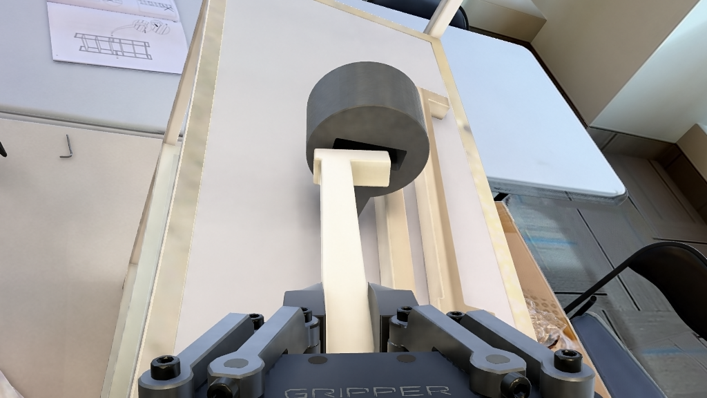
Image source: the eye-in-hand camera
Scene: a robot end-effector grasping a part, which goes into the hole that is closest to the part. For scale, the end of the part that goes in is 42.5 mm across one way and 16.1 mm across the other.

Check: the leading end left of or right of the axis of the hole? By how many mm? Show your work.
Leading end at [350, 162], hole at [368, 154]
Gap along the axis ≈ 4.9 mm
Pushed straight in, it lands at [350, 156]
Its miss has a component of 17.8 px left
Scale that way ≈ 1.72 px/mm
Offset = 17.8 / 1.72 = 10.3 mm
Final answer: Left, 10.3 mm
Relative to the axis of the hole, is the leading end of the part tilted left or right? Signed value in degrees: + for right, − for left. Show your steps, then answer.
Leading end at [350, 162]
50 mm back along its center line: [355, 200]
If it were straight, that would be at [354, 226]
The difference has a component of 2.8 px right
At about 1.95 px/mm, that's 2.8 / 1.95 = 1.4 mm
Its tail end leans asin(1.4 / 50) = 2° that way, so its leading end points left
Final answer: -2
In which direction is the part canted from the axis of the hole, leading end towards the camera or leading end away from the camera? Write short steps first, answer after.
If it were straight, the part would be seen about 42° from end-on
It's seen about 23° from end-on
Its tail end leans 42 - 23 = 19° towards the camera, so its leading end points away from the camera
Final answer: Away
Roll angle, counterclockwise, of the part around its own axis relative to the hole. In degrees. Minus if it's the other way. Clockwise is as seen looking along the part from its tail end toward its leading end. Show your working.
Across its leading end, its midline runs from [313, 160] to [387, 163]
Matched to the hole, that would run from [314, 154] to [385, 169]
So it's rolled about 11° counterclockwise
Final answer: 11
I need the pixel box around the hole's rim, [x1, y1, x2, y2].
[328, 137, 407, 171]
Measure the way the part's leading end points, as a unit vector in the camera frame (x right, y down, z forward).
[-0.05, -0.44, 0.90]
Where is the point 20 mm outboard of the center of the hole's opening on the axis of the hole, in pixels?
[370, 178]
